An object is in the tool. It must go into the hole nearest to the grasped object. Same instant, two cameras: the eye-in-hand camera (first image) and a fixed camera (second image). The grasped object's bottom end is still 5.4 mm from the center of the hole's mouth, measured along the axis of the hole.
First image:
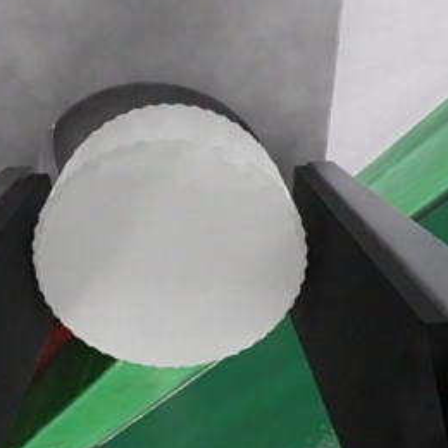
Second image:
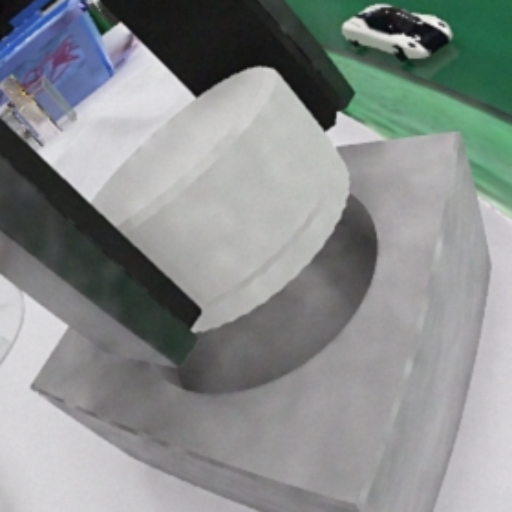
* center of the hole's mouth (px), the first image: (153, 191)
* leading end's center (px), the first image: (171, 211)
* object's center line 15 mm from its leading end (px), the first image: (169, 259)
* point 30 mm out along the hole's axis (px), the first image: (137, 327)
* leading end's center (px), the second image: (244, 235)
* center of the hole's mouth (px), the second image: (249, 274)
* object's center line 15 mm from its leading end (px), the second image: (181, 165)
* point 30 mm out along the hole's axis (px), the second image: (138, 129)
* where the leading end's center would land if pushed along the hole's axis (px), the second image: (260, 257)
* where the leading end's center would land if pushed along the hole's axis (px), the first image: (172, 192)
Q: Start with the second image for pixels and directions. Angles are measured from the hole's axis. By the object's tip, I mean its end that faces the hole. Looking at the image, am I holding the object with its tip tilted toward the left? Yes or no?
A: No
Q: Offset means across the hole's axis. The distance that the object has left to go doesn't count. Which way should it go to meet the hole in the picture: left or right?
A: Left
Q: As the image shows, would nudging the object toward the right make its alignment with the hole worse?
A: Yes
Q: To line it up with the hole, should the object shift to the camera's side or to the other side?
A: the camera's side
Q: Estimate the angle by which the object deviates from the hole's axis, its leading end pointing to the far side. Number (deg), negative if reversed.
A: -11
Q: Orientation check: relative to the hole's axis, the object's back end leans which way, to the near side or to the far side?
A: far side
